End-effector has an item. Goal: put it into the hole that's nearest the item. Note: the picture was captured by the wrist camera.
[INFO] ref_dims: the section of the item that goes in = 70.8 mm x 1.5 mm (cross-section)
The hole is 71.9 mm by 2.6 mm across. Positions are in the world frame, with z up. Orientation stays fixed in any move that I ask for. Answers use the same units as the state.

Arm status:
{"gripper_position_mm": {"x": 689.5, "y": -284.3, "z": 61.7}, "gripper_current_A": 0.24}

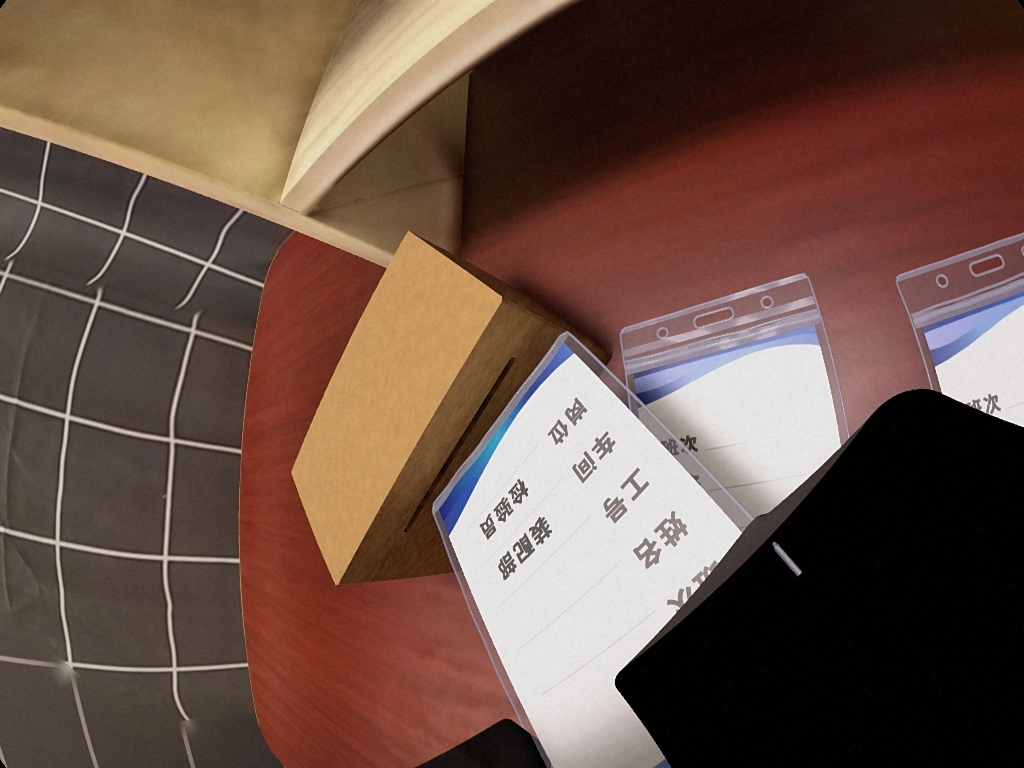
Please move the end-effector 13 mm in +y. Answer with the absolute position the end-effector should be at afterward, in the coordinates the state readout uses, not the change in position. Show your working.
Now at {"x": 689.5, "y": -284.3, "z": 61.7}
Move by {"x": 0.0, "y": 13.0, "z": 0.0}
x: 689.5 + 0.0 = 689.5
y: -284.3 + 13.0 = -271.3
z: 61.7 + 0.0 = 61.7
Answer: {"x": 689.5, "y": -271.3, "z": 61.7}
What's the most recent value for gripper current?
0.24 A
